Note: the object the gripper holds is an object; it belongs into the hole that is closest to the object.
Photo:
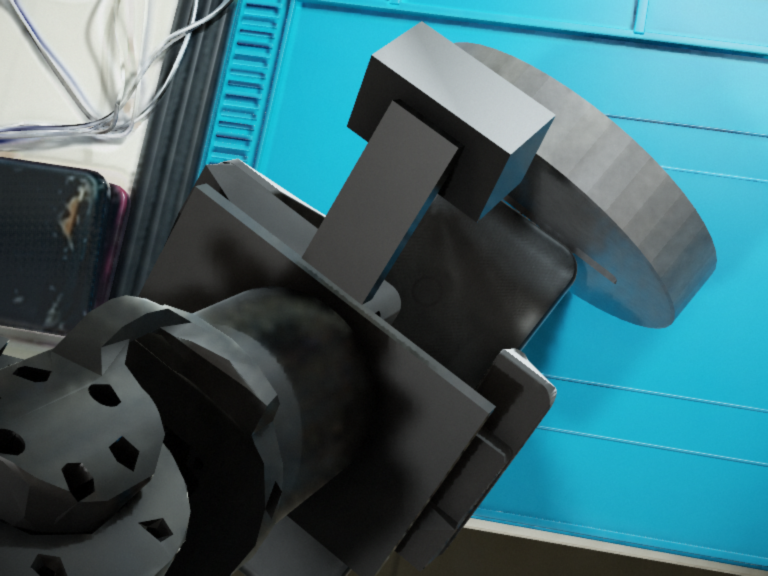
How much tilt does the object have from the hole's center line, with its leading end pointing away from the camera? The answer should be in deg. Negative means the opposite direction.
-1
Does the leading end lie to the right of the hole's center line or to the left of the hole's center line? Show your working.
Leading end at [501, 201], hole at [529, 215]
Gap along the axis ≈ 1.6 mm
Pushed straight in, it lands at [504, 198]
Its miss has a component of 30.4 px to the left
Scale that way ≈ 2.83 px/mm
Offset = 30.4 / 2.83 = 10.7 mm
So: left
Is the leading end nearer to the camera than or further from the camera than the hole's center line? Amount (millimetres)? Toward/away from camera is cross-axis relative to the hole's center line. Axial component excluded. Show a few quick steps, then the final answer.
Leading end at [501, 201], hole at [529, 215]
Gap along the axis ≈ 1.6 mm
Pushed straight in, it lands at [504, 198]
Its miss has a component of 2.9 px further from the camera
Scale that way ≈ 0.7 px/mm
Offset = 2.9 / 0.7 = 4.1 mm
So: further, 4.1 mm
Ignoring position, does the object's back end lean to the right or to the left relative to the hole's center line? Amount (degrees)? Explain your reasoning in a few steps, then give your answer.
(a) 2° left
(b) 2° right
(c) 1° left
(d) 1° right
Leading end at [501, 201]
50 mm back along its center line: [415, 310]
If it were straight, that would be at [411, 307]
The difference has a component of 5.0 px to the right
At about 2.85 px/mm, that's 5.0 / 2.85 = 1.8 mm
Its back end leans asin(1.8 / 50) = 2° that way, so its leading end points to the left
So: b
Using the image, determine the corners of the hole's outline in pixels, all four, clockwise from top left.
[445, 147], [617, 278], [615, 284], [447, 156]
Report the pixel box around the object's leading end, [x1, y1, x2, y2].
[429, 148, 577, 256]
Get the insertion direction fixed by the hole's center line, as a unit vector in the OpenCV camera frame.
[0.65, -0.75, 0.13]
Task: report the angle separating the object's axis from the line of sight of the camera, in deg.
77°
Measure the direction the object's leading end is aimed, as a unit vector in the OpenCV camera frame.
[0.62, -0.78, 0.11]
